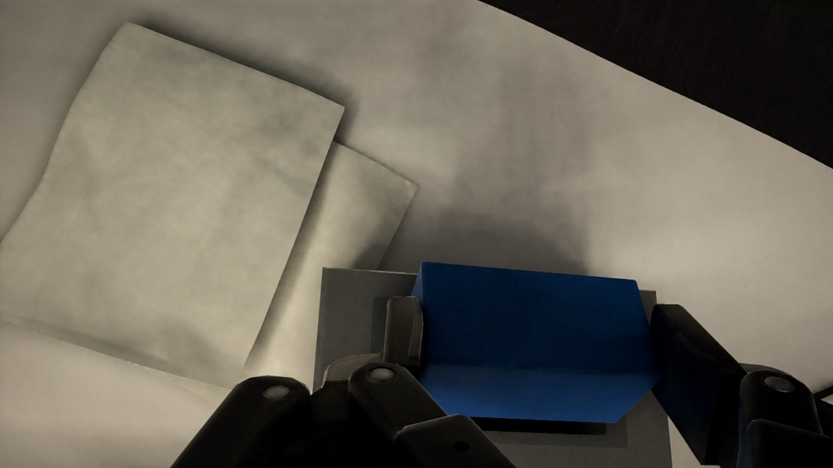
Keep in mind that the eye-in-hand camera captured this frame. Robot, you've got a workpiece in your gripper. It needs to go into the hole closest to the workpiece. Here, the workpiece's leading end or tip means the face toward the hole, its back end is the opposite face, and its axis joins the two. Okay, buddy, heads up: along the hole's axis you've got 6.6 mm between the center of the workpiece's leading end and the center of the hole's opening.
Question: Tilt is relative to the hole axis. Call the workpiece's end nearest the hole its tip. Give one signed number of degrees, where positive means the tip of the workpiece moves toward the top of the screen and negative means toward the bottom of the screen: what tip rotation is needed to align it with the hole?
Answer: 18
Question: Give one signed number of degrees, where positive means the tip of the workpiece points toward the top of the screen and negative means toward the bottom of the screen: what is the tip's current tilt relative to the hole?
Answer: -18
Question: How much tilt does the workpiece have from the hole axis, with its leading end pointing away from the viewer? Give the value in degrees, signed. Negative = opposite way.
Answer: -10
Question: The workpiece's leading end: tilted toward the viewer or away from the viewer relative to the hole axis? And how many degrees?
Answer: 10 degrees toward
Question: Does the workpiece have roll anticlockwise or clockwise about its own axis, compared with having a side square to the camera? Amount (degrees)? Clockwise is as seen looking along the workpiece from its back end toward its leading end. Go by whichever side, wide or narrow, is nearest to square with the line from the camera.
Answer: 35 degrees anticlockwise
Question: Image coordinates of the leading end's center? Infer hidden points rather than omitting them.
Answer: (506, 370)
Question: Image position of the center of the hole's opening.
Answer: (499, 371)
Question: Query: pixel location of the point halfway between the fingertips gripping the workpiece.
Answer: (526, 325)
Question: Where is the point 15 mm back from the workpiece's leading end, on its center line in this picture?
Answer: (523, 344)
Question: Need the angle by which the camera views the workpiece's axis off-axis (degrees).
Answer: 33
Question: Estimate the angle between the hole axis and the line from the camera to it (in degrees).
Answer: 18
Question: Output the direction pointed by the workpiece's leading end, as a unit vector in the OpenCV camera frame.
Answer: [-0.19, 0.62, 0.76]
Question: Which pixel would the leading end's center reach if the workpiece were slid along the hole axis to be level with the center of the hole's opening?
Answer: (500, 373)
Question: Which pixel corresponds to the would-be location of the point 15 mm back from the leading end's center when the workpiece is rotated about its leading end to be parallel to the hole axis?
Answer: (523, 363)
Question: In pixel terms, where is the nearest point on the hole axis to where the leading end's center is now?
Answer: (506, 368)
